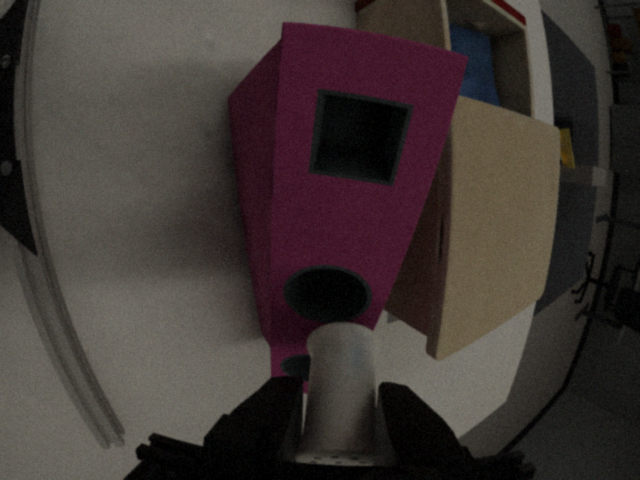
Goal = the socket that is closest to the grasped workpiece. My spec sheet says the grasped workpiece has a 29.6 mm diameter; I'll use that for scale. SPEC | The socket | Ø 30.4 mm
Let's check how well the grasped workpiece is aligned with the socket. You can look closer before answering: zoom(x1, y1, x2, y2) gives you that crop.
zoom(200, 190, 490, 480)
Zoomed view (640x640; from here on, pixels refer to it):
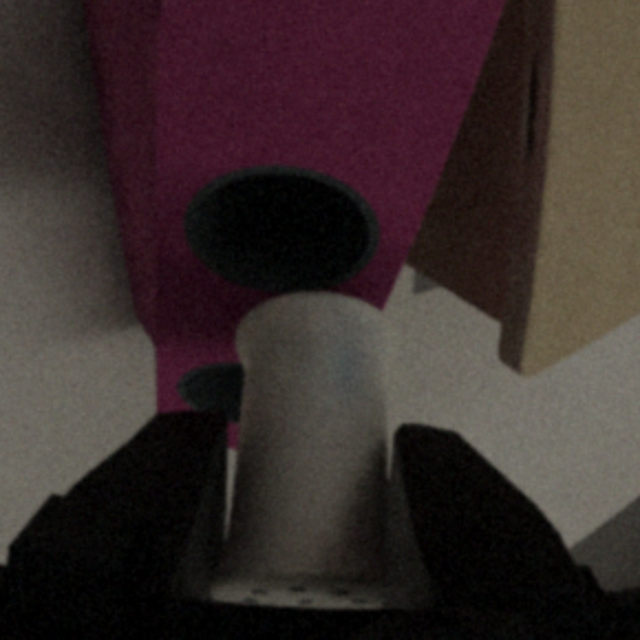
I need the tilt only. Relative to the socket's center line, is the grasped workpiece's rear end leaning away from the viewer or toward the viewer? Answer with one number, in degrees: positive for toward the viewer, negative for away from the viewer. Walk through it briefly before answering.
Leading end at (316, 339)
30 mm back along its center line: (310, 488)
If it were straight, that would be at (308, 492)
The difference has a component of 3.6 px toward the viewer
At about 2.0 px/mm, that's 3.6 / 2.0 = 1.8 mm
Its rear end leans asin(1.8 / 30) = 3° that way, so its leading end points away from the viewer
Answer: +3
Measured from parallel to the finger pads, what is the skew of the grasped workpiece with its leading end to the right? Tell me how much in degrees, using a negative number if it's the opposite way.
0
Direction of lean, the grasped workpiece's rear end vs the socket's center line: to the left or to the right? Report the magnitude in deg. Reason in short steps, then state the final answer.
Leading end at (316, 339)
30 mm back along its center line: (310, 488)
If it were straight, that would be at (308, 492)
The difference has a component of 1.6 px to the right
At about 6.3 px/mm, that's 1.6 / 6.3 = 0.3 mm
Its rear end leans asin(0.3 / 30) = 1° that way, so its leading end points to the left
Answer: 1 deg right
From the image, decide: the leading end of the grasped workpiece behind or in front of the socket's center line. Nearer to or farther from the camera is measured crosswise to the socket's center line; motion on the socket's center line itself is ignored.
Behind
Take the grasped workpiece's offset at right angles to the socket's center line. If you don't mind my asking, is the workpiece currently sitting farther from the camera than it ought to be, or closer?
farther
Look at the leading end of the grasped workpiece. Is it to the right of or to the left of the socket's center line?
Right
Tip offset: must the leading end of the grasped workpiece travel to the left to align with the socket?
Yes
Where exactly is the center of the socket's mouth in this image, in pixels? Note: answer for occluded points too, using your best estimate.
(281, 236)
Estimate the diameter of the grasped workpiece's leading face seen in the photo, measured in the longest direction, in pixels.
161
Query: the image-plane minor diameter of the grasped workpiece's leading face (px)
92
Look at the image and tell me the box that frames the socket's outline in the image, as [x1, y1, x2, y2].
[193, 173, 369, 288]
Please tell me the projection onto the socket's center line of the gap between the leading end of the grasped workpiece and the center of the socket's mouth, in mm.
9.3
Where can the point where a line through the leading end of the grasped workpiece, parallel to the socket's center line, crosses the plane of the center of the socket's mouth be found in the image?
(318, 299)
